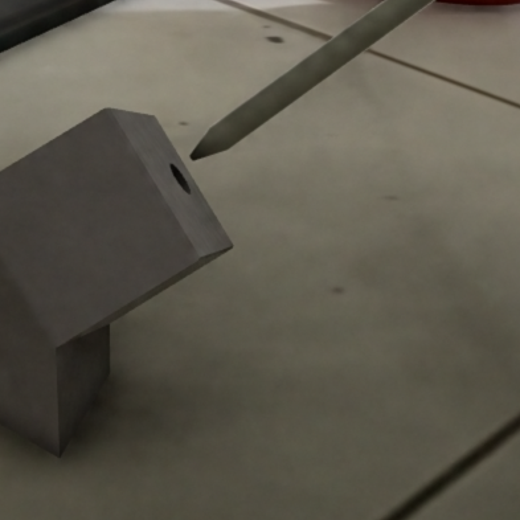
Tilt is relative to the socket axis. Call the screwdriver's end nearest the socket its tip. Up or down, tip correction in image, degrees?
Up 5°
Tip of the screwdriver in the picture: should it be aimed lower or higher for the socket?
higher
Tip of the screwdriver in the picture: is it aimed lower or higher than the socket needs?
lower
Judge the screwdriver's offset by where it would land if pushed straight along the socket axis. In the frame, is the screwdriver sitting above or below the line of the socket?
Above
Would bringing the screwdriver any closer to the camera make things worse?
No
